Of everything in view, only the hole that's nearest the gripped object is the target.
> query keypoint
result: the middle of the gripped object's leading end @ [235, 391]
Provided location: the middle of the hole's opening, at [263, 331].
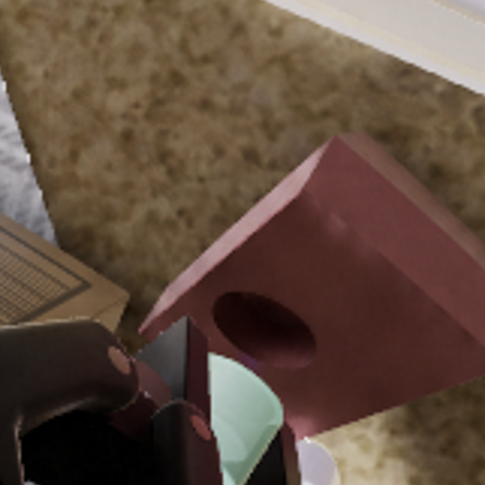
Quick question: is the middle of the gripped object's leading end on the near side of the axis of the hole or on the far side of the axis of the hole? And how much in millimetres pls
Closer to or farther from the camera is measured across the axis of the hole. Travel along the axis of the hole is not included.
Near side, 1.5 mm
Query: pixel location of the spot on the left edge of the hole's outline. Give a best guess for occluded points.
[213, 303]
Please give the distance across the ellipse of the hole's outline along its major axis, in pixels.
116 px
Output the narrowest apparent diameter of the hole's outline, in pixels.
61 px
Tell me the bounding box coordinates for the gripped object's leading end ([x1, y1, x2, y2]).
[187, 351, 284, 428]
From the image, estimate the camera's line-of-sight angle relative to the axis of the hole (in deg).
58 deg
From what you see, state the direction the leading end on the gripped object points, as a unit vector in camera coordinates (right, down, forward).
[0.52, -0.76, 0.39]
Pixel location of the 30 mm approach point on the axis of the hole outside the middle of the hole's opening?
[204, 438]
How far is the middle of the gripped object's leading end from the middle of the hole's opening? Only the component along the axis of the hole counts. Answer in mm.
17.7 mm
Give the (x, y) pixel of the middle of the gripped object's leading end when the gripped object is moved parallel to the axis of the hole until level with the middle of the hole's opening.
[269, 330]
